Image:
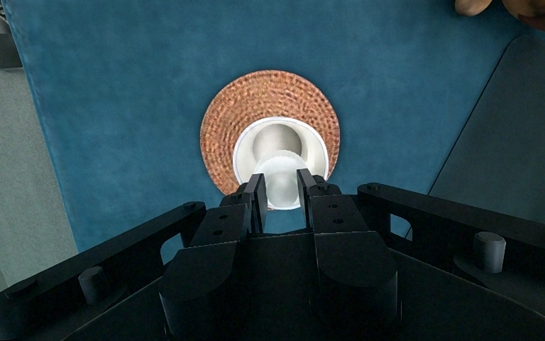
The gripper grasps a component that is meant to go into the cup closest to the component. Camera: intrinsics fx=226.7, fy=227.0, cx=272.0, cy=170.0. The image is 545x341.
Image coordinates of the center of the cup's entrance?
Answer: (280, 165)
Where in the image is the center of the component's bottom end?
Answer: (281, 175)
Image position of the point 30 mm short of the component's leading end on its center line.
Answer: (282, 195)
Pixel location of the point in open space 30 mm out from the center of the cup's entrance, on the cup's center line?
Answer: (283, 176)
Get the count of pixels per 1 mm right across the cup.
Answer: 1.3
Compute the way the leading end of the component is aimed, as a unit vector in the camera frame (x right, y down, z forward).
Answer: [0.01, -0.37, 0.93]
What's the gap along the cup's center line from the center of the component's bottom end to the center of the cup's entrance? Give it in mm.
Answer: Unclear when looking along the axis: roughly 0 to 16 mm. A side view would help.
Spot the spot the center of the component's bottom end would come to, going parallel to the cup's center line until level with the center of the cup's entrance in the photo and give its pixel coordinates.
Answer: (280, 171)
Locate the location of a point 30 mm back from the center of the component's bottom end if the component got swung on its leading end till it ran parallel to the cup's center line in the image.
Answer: (284, 189)
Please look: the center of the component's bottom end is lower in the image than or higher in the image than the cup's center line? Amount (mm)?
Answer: lower, 4.6 mm
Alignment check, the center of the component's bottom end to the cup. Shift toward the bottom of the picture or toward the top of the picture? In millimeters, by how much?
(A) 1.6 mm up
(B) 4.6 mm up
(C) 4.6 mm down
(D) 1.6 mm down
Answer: B
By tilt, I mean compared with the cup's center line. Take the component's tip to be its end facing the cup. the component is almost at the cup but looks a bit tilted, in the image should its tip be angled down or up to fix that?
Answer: its tip should be angled down.
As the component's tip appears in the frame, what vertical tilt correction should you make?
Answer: Tip tilted down
